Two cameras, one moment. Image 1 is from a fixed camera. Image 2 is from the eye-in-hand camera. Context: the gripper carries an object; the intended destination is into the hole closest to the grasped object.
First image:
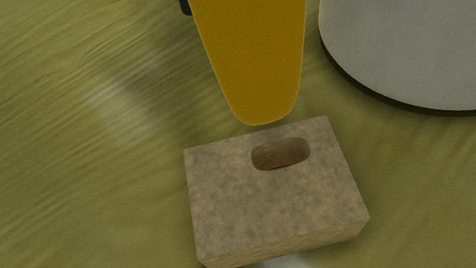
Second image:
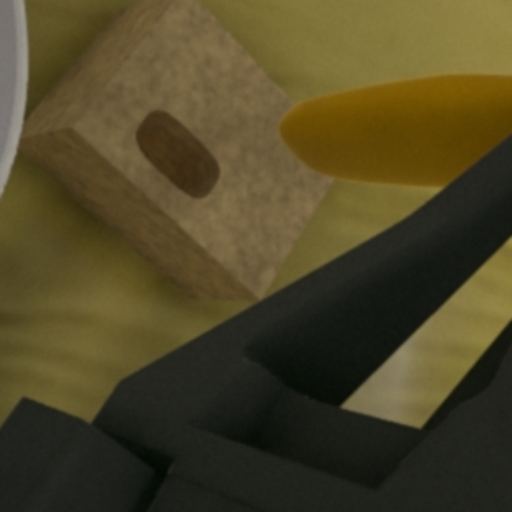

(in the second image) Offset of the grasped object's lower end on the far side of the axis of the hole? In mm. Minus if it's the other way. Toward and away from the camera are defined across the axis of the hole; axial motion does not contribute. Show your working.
The second image: leading end at [295, 142], hole at [179, 155]
The first image: leading end at [266, 117], hole at [280, 153]
Let g be the gap along the axis, d the offset away from the second image's camera, and s the offset downward in the second image
s ≈ 0.9 mm
In the second image it looks 22.7 mm out along the axis: 0.53 g + 0.85 d = 22.7
In the first image it looks 10.3 mm out along the axis: 0.46 g - 0.79 d + 0.41 s = 10.3
Solving: g = 32.6 mm, d = 6.4 mm
So: 6.4

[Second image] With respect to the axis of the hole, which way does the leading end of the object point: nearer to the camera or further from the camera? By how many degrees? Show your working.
Leading end at [295, 142]
50 mm back along its center line: [482, 131]
If it were straight, that would be at [483, 115]
The difference has a component of 3.0 px nearer to the camera
At about 4.09 px/mm, that's 3.0 / 4.09 = 0.7 mm
Its back end leans asin(0.7 / 50) = 1° that way, so its leading end points further from the camera
So: further, 1°

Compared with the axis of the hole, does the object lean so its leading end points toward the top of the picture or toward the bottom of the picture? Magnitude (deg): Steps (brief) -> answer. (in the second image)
Leading end at [295, 142]
50 mm back along its center line: [482, 131]
If it were straight, that would be at [483, 115]
The difference has a component of 15.7 px toward the bottom of the picture
At about 6.14 px/mm, that's 15.7 / 6.14 = 2.6 mm
Its back end leans asin(2.6 / 50) = 3° that way, so its leading end points toward the top of the picture
So: up, 3°
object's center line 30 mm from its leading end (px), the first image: [253, 36]
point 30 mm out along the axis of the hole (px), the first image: [279, 107]
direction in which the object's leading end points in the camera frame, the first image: [0.16, 0.54, 0.83]
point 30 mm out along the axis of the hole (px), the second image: [260, 142]
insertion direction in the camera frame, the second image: [-0.67, 0.08, 0.73]
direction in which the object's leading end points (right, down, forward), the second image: [-0.67, 0.03, 0.74]
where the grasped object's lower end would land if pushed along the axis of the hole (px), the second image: [204, 155]
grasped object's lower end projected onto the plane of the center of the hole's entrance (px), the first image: [270, 166]
